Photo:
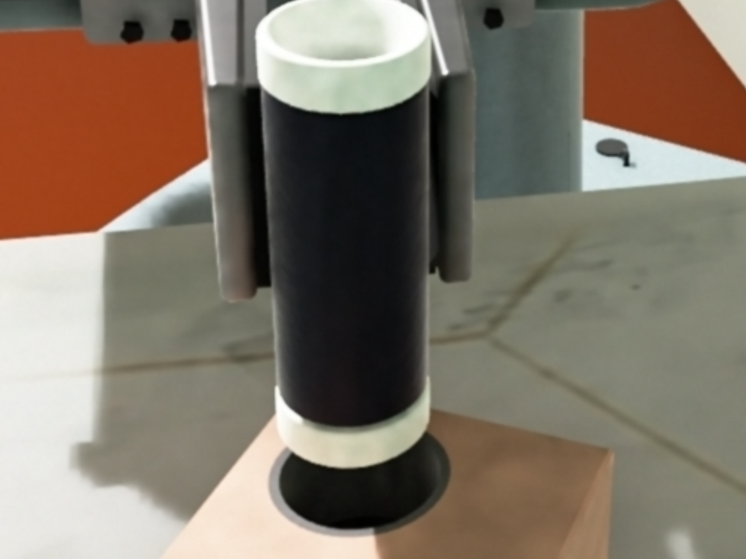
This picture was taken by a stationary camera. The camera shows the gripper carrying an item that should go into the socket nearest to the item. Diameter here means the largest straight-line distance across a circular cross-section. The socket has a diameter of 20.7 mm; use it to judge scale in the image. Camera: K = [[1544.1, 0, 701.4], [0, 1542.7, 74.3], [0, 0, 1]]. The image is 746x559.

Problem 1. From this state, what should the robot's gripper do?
Shift the item 2.0 mm towards the camera. Then slide it straight in.
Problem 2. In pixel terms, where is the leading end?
[354, 419]
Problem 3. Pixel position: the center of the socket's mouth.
[360, 474]
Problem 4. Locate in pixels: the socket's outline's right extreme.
[440, 466]
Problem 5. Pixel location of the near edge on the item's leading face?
[355, 469]
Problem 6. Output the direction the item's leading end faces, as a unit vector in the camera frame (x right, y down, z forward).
[-0.08, 0.88, 0.46]
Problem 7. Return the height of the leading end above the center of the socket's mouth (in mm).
7.5 mm
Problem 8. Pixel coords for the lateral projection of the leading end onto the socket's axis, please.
[358, 429]
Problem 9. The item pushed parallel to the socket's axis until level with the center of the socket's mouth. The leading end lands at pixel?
[355, 463]
